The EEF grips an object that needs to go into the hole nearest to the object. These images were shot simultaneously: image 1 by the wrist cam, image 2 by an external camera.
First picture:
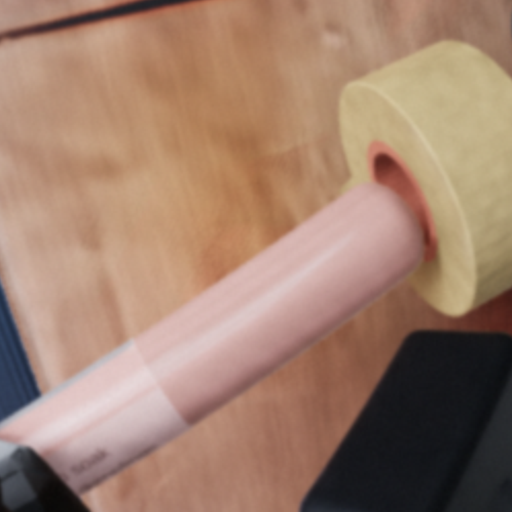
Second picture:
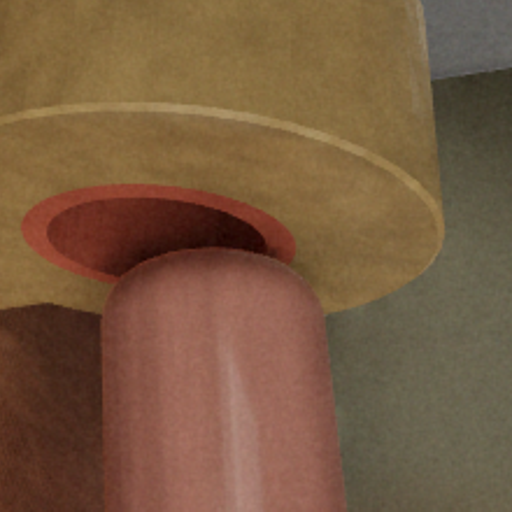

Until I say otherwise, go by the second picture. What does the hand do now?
Tilt the object's tail end 6° left and 7° closer to the camera, pivoting on its leading end. Move the object 7.1 mm left and 2.7 mm farther from the camera. Then slide it straight in.
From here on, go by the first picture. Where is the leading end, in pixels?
(406, 212)
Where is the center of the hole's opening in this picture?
(400, 201)
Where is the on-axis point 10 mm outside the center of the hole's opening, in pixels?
(372, 216)
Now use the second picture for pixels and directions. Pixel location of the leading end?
(205, 256)
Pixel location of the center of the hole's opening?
(154, 244)
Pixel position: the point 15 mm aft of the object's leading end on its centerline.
(212, 366)
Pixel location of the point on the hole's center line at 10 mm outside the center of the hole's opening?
(149, 311)
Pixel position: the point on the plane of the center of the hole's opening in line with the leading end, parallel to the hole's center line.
(205, 241)
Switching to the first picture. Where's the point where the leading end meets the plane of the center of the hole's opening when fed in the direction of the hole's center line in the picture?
(413, 208)
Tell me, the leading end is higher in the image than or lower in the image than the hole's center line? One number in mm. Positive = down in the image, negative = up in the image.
3.4
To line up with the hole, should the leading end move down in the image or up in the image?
Up
